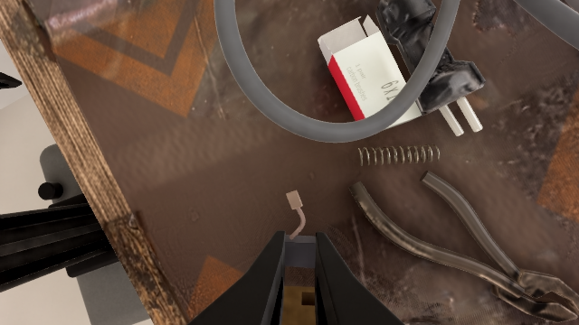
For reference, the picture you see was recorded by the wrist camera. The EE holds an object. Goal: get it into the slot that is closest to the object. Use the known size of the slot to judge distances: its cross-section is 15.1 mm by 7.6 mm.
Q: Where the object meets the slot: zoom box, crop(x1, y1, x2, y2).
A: crop(210, 105, 430, 325)
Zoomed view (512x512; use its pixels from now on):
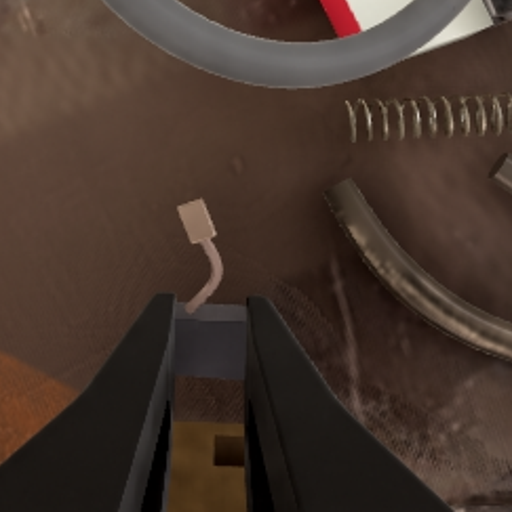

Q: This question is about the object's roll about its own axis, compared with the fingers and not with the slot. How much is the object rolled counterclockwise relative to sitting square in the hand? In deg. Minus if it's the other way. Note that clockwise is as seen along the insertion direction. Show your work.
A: Across its leading end, its midline runs from [170, 366] to [250, 372]
Square in the fingers, that would run from [170, 369] to [250, 369]
So it's rolled about 6° clockwise
So: -6

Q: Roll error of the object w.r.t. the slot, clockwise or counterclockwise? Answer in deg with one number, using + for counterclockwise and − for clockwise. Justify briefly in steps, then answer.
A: Across its leading end, its midline runs from [170, 366] to [250, 372]
Matched to the slot, that would run from [170, 368] to [250, 370]
So it's rolled about 5° clockwise
So: -5

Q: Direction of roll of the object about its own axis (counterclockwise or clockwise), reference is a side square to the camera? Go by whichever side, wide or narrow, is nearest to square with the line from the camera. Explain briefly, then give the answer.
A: Across its leading end, its midline runs from [170, 366] to [250, 372]
Square to the camera, that would run from [170, 369] to [250, 369]
So it's rolled about 6° clockwise
So: Clockwise

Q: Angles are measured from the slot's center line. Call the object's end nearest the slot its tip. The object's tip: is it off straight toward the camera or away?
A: Toward, by 4°.

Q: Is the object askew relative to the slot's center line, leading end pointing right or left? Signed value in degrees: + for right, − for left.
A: 1

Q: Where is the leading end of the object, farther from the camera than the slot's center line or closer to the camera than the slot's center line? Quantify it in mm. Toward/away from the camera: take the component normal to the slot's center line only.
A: Closer, 12.6 mm

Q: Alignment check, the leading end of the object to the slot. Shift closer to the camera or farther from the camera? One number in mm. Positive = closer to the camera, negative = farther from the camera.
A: -12.6

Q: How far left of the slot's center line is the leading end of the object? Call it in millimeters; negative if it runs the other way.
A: 7.7
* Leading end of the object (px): [210, 369]
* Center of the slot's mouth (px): [254, 451]
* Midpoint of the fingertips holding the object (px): [210, 325]
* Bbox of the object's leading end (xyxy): [168, 357, 250, 381]
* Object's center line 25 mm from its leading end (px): [208, 220]
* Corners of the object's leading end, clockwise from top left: [173, 357], [250, 362], [249, 381], [168, 376]
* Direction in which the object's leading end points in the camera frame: [0.02, 0.96, 0.29]
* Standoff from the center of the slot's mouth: 27.7 mm
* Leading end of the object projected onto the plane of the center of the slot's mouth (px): [209, 505]
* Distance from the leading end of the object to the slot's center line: 14.7 mm
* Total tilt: 4 degrees
